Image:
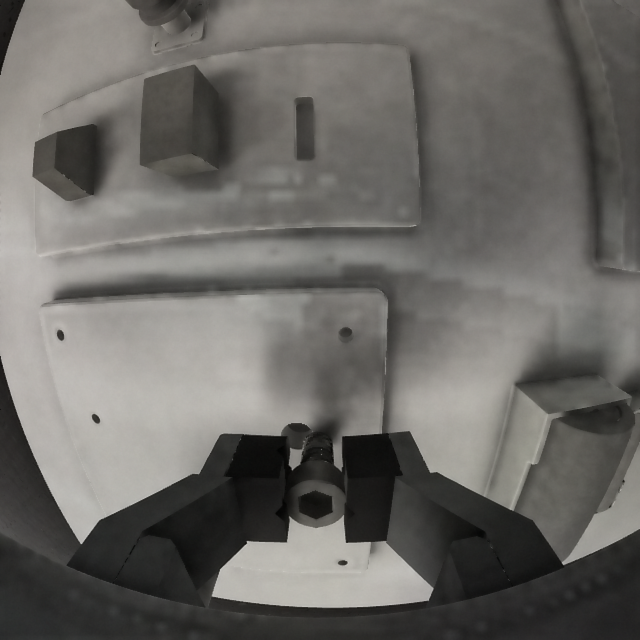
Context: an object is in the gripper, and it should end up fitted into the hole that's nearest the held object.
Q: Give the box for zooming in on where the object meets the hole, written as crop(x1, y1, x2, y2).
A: crop(260, 400, 400, 540)
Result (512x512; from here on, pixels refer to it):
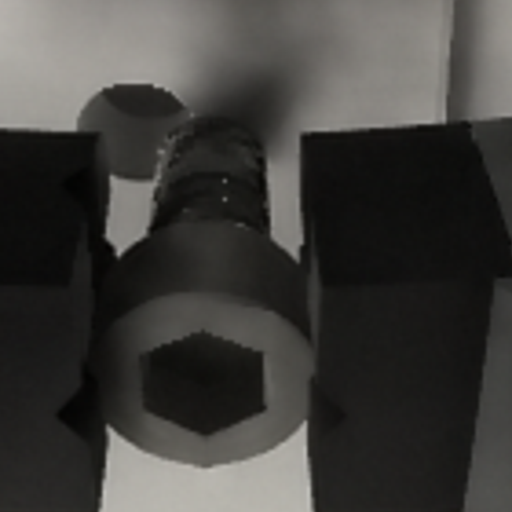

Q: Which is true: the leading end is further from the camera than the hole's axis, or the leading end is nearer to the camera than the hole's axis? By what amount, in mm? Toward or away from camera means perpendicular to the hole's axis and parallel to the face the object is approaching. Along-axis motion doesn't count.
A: 1.1 mm further

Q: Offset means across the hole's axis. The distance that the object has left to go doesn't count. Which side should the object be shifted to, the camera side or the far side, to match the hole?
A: The camera side, 1.1 mm.

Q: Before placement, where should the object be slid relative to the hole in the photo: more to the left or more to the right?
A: It should be slid more to the left.

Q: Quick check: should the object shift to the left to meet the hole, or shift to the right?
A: It should shift to the left.

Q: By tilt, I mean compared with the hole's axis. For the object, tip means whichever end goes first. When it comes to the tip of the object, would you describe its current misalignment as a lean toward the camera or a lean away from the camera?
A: Away

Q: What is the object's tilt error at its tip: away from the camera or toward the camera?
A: The tip is off by 8° away from the camera.

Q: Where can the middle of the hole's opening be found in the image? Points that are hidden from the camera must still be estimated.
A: (137, 134)

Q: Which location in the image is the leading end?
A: (211, 160)

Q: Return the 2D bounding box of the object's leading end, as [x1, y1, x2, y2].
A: [157, 111, 267, 207]

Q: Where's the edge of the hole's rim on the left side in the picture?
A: (78, 126)

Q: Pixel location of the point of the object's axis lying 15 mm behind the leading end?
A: (208, 262)

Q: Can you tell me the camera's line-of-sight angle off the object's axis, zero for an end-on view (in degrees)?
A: 27

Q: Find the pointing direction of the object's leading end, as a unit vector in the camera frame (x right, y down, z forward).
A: [0.01, -0.09, 1.00]

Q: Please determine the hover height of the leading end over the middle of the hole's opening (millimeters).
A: 0.8

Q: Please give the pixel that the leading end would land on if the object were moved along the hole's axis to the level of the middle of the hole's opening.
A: (212, 155)

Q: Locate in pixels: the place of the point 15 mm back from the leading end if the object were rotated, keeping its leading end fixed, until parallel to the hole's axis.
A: (202, 289)
